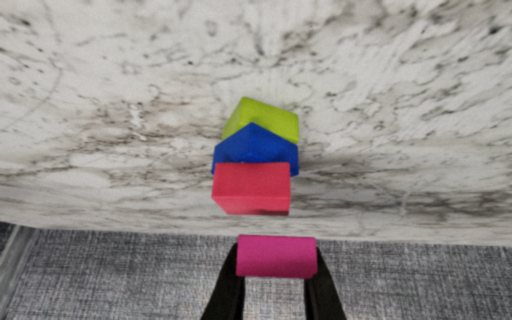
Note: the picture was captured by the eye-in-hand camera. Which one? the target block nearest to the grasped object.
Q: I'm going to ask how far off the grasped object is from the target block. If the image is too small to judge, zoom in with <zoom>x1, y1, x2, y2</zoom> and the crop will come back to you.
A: <zoom>200, 100, 420, 320</zoom>
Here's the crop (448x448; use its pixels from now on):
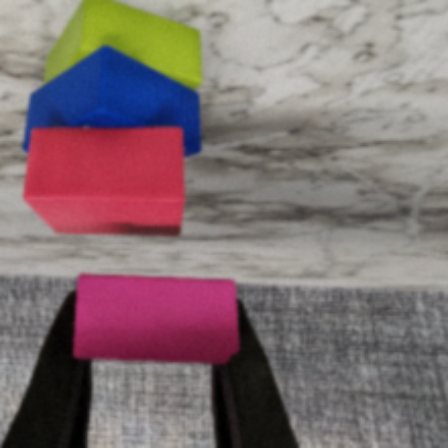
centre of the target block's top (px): (110, 220)
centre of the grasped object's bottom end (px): (151, 280)
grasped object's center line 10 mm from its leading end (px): (151, 331)
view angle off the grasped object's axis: 87 deg
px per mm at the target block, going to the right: 4.7
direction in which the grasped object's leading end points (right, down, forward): [0.04, -0.93, 0.37]
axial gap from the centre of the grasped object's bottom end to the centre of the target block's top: 10.7 mm
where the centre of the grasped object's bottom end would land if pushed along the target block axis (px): (151, 231)
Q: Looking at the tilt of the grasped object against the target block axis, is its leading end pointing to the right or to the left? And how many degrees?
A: 0 deg
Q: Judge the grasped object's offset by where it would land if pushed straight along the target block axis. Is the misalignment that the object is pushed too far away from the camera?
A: Yes
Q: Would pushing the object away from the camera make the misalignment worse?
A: Yes
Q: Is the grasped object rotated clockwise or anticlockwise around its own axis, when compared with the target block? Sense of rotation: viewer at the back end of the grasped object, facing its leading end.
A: clockwise
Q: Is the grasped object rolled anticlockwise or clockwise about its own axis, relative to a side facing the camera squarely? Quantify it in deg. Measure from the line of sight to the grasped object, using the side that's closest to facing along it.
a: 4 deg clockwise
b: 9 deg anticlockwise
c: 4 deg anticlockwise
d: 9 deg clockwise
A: a
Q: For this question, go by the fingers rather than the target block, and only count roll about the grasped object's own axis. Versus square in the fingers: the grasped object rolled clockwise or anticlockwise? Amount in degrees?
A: clockwise, 6 deg
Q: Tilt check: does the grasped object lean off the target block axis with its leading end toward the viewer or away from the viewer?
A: toward
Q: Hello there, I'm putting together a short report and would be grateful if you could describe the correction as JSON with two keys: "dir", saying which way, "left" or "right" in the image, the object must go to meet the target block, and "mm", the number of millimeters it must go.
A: {"dir": "left", "mm": 9.2}
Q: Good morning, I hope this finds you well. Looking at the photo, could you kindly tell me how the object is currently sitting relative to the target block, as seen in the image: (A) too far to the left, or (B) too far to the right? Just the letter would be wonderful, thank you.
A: B
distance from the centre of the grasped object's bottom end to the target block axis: 12.7 mm
